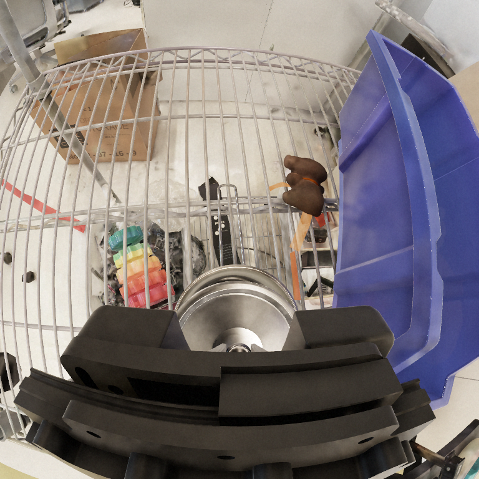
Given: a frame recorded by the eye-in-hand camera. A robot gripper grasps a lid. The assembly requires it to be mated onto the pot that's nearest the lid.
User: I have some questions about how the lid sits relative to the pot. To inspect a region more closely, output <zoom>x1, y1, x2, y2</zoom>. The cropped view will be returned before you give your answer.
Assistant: <zoom>80, 160, 360, 440</zoom>
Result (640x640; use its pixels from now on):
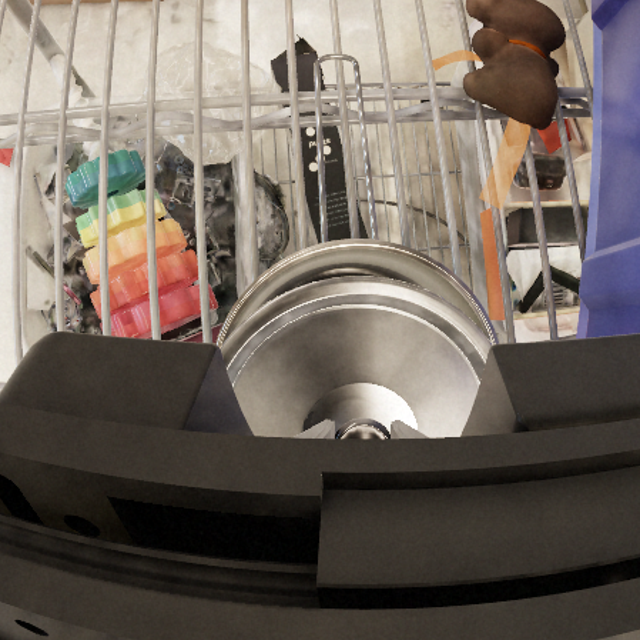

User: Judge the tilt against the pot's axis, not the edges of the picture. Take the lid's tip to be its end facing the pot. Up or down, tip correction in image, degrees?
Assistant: Down 6°

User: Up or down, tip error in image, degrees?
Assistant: Up 6°

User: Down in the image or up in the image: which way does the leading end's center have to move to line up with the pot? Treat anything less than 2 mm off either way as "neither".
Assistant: up

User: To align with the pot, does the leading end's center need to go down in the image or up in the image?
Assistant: up

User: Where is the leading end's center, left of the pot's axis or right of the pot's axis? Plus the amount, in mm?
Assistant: 3.0 mm left

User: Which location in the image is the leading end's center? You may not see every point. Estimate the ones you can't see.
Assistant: [358, 434]

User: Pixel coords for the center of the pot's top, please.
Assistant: [363, 388]

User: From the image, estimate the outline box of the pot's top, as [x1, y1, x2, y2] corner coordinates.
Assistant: [209, 238, 504, 529]

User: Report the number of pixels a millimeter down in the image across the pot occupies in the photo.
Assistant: 3.0

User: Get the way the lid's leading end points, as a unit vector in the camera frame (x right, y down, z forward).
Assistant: [-0.12, 0.13, 0.98]

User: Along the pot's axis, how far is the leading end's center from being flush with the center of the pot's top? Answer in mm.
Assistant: Unclear when looking along the axis: about 7 to 26 mm. A look from the side would help.

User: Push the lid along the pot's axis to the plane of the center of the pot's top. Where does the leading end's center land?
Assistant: [353, 428]
